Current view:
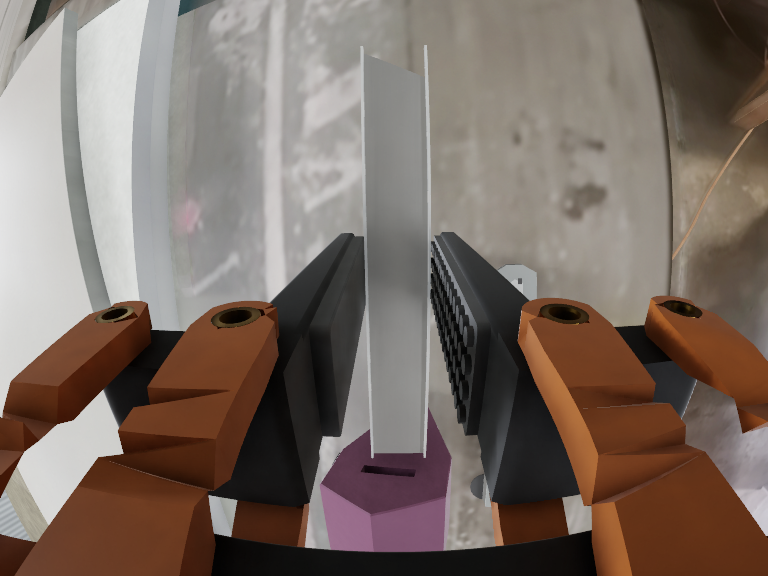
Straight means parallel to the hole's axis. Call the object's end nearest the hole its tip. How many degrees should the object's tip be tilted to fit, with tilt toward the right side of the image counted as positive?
2°
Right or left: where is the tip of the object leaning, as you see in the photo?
left
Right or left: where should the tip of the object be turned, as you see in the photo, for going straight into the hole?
right
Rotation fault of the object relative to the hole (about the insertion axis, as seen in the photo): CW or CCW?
CCW
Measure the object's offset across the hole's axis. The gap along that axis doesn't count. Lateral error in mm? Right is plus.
4.1 mm
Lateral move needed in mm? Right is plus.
-4.1 mm
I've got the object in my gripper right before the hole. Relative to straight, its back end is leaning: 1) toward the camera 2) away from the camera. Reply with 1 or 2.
1
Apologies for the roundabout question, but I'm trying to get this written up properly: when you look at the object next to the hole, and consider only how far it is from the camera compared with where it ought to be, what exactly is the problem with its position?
It's too close to the camera
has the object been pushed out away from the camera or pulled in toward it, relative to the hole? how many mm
pulled in toward the camera, 4.4 mm
